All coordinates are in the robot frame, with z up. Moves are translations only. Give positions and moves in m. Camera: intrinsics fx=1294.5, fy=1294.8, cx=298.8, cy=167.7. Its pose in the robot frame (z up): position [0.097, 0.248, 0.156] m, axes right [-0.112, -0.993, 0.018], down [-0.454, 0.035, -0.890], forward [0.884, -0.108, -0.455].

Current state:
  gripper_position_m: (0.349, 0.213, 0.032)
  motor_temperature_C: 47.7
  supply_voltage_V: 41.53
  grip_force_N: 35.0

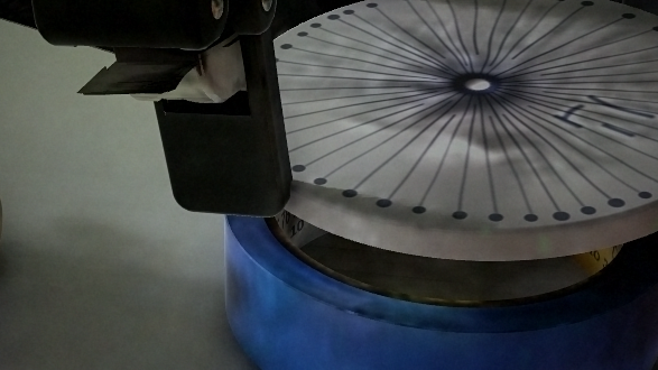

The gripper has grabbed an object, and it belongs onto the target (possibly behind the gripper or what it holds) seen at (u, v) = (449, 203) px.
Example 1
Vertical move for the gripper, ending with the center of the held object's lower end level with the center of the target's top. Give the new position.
(0.349, 0.213, 0.012)
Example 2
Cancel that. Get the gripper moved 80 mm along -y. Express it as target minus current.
(0.000, -0.080, 0.000)
